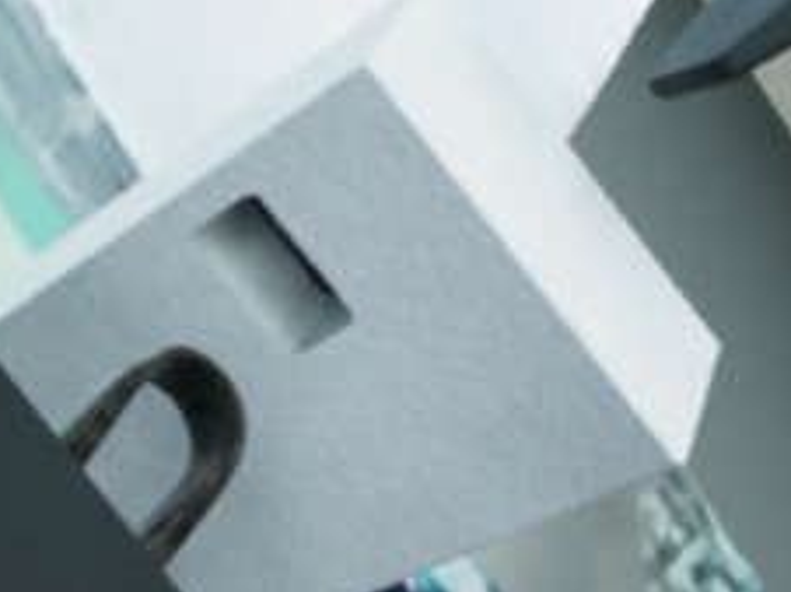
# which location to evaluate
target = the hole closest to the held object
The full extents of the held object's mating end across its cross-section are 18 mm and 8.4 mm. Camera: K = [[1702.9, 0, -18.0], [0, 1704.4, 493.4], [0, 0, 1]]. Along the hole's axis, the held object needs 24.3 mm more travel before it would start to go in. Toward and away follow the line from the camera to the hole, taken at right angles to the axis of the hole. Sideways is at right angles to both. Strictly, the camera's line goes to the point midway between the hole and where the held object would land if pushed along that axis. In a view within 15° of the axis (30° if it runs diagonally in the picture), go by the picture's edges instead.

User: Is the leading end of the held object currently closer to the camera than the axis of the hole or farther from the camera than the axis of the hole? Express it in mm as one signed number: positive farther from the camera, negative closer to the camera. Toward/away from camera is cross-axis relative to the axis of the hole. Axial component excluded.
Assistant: +1
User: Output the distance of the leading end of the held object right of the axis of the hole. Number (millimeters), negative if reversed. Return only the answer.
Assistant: +1
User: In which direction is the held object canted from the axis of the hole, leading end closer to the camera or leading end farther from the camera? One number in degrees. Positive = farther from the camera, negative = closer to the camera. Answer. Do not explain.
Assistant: -5
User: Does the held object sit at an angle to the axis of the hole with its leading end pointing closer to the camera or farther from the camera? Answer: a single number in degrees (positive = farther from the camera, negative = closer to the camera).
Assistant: -5
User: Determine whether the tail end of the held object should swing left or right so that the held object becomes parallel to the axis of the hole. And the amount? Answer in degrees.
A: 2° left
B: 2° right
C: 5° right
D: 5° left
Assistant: C
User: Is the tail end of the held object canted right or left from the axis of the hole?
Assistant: Left
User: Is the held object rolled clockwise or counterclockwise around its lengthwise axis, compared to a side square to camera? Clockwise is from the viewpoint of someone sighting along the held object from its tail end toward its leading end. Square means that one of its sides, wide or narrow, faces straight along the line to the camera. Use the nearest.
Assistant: Clockwise
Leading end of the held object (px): (204, 385)
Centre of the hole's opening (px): (272, 277)
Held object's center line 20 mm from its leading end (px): (120, 483)
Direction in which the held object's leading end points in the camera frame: [0.54, -0.57, 0.62]
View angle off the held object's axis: 44°
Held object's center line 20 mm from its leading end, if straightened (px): (138, 483)
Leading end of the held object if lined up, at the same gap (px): (202, 379)
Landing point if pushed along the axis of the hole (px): (273, 283)
